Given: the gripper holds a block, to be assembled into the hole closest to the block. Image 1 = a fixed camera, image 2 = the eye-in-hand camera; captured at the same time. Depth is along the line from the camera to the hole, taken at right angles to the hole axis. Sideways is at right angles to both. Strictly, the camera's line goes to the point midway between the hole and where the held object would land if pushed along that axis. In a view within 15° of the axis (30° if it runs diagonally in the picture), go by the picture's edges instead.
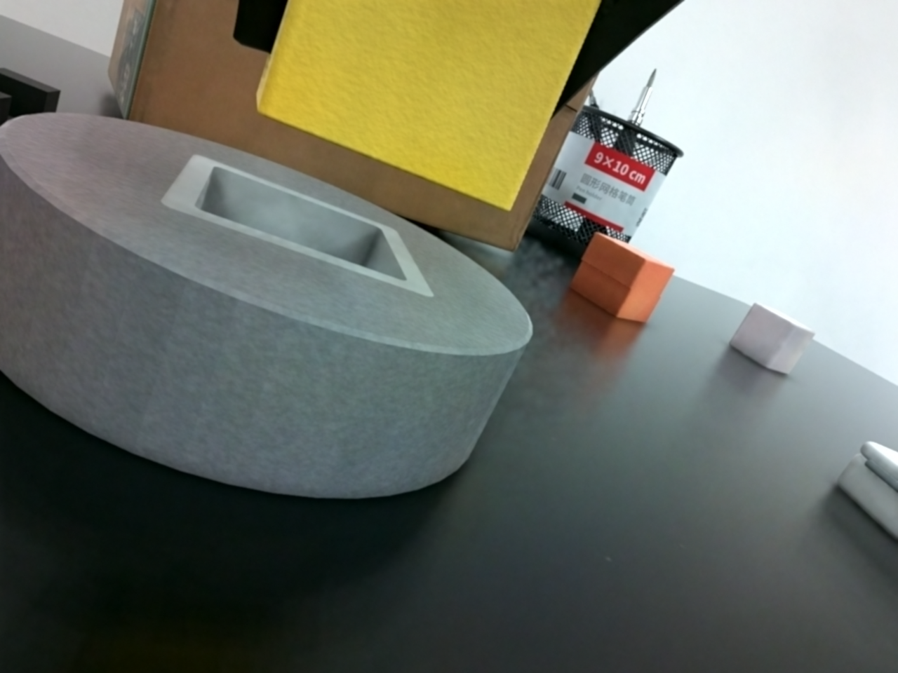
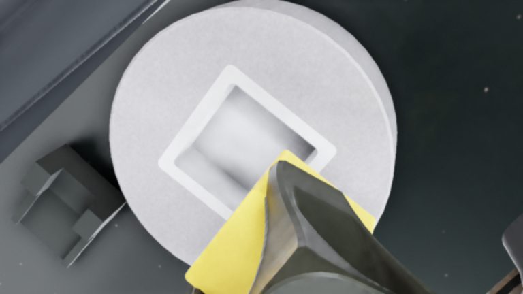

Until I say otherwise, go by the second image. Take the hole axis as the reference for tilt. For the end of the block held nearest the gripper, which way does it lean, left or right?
left
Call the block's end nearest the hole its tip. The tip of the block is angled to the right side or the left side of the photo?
It is angled to the right side.
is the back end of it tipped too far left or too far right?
left
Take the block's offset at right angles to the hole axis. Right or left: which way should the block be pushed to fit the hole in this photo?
It should be pushed to the left.
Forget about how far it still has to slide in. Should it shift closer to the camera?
Yes
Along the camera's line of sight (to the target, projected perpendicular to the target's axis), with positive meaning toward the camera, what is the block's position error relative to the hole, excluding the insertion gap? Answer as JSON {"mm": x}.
{"mm": -0.6}
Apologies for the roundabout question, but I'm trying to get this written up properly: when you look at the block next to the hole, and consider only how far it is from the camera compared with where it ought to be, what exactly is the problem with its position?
It's too far from the camera
